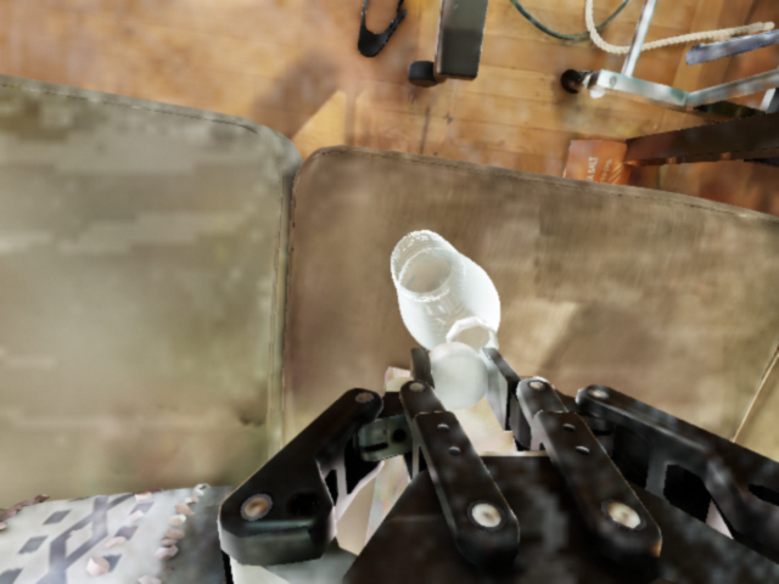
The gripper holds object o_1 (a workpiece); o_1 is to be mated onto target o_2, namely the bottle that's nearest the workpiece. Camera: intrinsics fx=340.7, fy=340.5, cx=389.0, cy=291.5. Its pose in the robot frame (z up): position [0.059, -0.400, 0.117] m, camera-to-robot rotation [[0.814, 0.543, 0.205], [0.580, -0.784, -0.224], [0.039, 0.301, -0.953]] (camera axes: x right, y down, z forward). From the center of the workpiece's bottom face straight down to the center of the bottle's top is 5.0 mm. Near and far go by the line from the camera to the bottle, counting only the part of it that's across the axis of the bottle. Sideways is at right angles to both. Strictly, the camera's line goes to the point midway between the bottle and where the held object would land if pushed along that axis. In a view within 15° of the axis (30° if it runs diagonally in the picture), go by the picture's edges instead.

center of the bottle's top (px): (474, 345)
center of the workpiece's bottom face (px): (452, 371)
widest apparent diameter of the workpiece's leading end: 62 px
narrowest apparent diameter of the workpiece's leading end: 58 px
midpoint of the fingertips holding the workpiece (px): (451, 365)
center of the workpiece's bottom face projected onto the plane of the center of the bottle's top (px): (450, 366)
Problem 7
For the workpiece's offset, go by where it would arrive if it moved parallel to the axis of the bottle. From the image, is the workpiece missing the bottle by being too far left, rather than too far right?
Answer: Yes
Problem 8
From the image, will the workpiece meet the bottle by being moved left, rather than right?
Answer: No
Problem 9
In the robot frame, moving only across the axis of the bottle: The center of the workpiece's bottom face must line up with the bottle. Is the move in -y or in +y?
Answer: +y
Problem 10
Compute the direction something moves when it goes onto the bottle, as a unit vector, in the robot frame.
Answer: [0.00, 0.00, -1.00]
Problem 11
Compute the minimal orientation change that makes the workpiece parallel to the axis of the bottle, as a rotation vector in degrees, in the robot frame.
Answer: [7, 6, 0]
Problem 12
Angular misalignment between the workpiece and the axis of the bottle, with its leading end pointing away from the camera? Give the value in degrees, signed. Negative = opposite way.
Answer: 9
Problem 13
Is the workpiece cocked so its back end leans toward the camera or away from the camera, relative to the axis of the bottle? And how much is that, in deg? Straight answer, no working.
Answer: toward, 9 deg
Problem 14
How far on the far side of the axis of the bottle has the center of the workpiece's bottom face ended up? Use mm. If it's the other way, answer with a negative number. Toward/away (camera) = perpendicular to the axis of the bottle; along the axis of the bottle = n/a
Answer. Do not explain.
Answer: 4
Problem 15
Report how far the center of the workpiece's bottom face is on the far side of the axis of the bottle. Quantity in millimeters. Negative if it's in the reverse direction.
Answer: 4
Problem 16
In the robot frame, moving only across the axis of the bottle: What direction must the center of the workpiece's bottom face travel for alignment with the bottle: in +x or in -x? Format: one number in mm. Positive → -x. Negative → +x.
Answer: -3
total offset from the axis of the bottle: 16 mm
